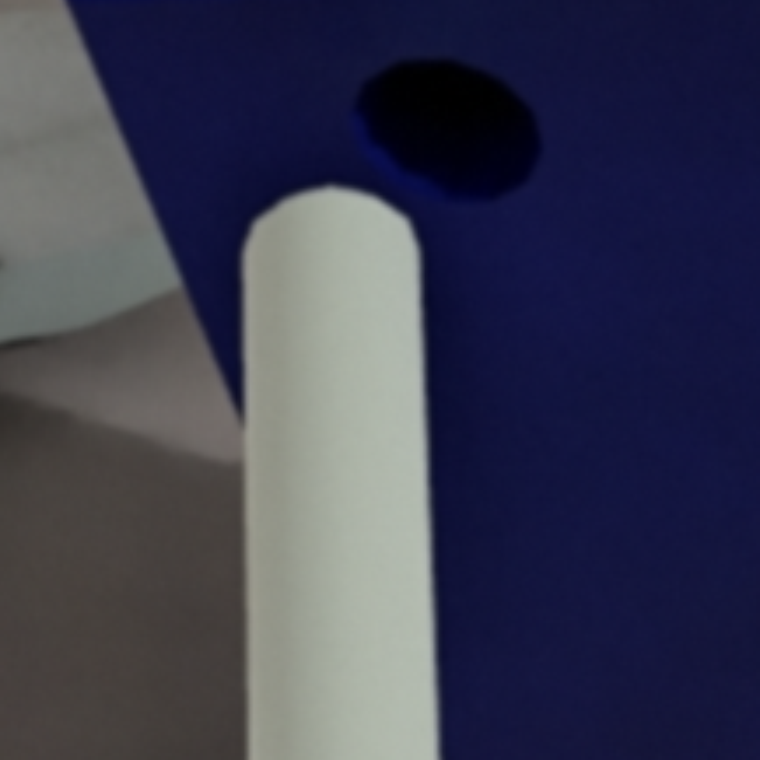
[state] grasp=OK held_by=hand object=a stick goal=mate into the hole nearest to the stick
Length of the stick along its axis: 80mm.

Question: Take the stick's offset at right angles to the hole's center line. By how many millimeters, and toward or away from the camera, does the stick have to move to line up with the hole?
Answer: 3 mm toward the camera.

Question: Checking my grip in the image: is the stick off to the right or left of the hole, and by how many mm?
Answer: Left, 4 mm

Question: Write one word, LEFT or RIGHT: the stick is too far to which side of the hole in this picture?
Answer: LEFT

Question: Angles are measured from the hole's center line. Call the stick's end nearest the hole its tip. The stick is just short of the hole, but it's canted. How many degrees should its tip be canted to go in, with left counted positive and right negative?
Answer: -14°

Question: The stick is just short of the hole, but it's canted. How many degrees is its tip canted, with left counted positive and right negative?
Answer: +14°
